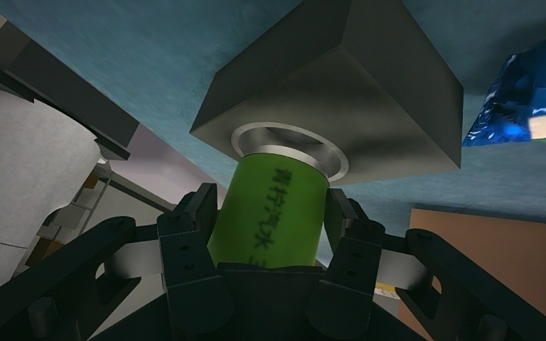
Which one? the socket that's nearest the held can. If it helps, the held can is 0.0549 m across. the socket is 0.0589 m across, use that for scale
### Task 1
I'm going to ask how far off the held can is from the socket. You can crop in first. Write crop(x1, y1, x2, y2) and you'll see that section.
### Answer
crop(130, 90, 380, 340)
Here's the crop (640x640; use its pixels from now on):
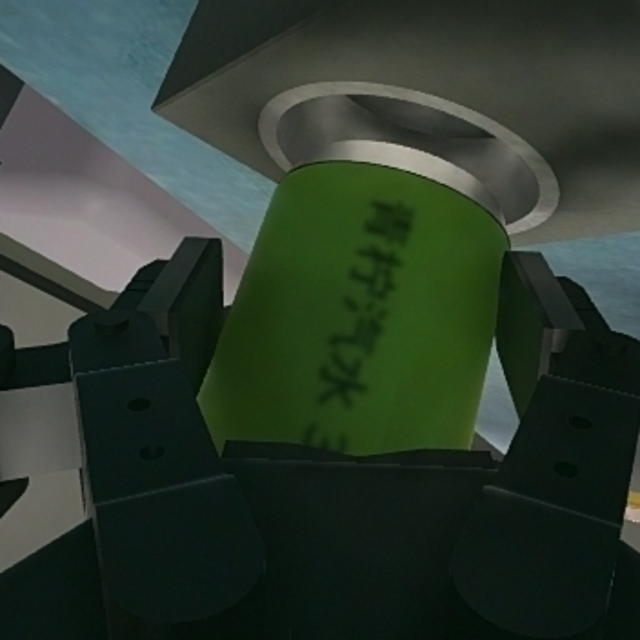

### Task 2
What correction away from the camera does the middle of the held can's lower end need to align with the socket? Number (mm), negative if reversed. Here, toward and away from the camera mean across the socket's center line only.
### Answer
-10.4

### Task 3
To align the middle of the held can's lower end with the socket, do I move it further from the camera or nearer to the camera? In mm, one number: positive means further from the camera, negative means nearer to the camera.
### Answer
-10.4

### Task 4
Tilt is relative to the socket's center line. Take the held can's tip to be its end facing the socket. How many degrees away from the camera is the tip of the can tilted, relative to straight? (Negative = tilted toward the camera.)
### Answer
3°
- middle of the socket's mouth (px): (404, 171)
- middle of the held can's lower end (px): (398, 199)
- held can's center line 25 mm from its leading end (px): (370, 298)
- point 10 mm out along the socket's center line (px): (392, 211)
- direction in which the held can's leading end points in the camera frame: [0.27, -0.86, 0.43]
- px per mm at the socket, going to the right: 4.6
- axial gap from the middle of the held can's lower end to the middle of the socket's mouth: 2.4 mm
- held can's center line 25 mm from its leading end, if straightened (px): (369, 300)
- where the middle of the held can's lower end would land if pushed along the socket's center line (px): (401, 190)
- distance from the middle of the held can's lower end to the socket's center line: 10.4 mm
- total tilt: 3°
